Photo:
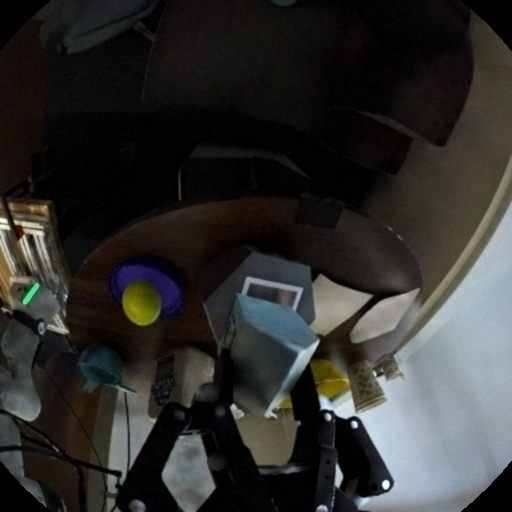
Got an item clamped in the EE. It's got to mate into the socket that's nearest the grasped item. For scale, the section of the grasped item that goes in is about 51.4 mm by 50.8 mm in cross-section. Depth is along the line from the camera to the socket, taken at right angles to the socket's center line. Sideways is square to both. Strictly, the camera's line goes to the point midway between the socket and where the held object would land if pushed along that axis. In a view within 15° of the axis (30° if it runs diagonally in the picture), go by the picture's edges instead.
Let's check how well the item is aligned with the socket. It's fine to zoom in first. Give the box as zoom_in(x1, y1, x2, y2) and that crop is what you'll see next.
zoom_in(120, 230, 320, 430)
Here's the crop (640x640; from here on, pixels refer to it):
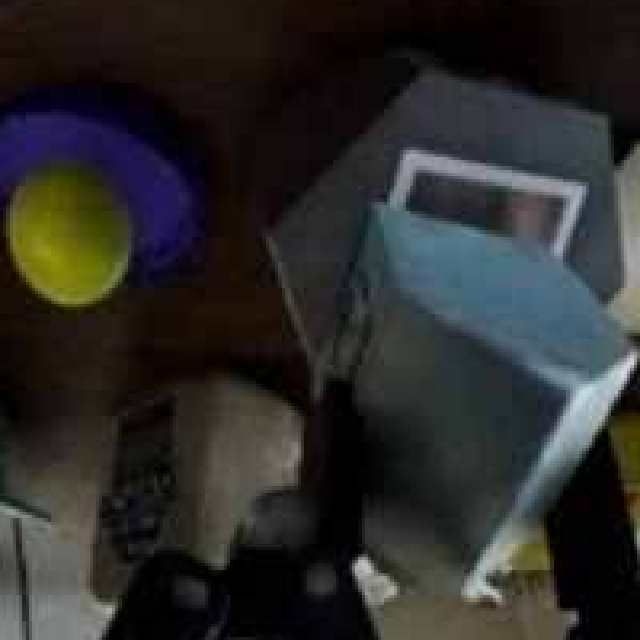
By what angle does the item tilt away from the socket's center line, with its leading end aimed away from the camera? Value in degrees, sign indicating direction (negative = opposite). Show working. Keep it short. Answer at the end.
Leading end at (432, 313)
50 mm back along its center line: (474, 425)
If it were straight, that would be at (518, 424)
The difference has a component of 23.4 px nearer to the camera
At about 3.46 px/mm, that's 23.4 / 3.46 = 6.8 mm
Its tail end leans asin(6.8 / 50) = 8° that way, so its leading end points further from the camera
=> 8
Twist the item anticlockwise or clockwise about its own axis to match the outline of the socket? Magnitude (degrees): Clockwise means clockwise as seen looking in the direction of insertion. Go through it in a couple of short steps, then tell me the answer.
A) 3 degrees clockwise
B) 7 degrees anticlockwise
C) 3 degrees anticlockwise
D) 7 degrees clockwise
Across its leading end, its midline runs from (339, 289) to (519, 333)
Matched to the socket, that would run from (338, 293) to (520, 329)
So it's rolled about 3° clockwise
=> C
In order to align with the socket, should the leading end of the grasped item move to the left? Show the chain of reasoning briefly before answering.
Leading end at (432, 313), socket at (469, 266)
Gap along the axis ≈ 21.4 mm
Pushed straight in, it lands at (406, 278)
Its miss has a component of 55.8 px to the left
Scale that way ≈ 3.47 px/mm
Offset = 55.8 / 3.47 = 16.1 mm
=> No
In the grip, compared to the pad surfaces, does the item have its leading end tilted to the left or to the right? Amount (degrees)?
1 degree right
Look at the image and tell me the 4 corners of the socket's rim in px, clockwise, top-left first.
(414, 168), (569, 198), (516, 348), (364, 335)
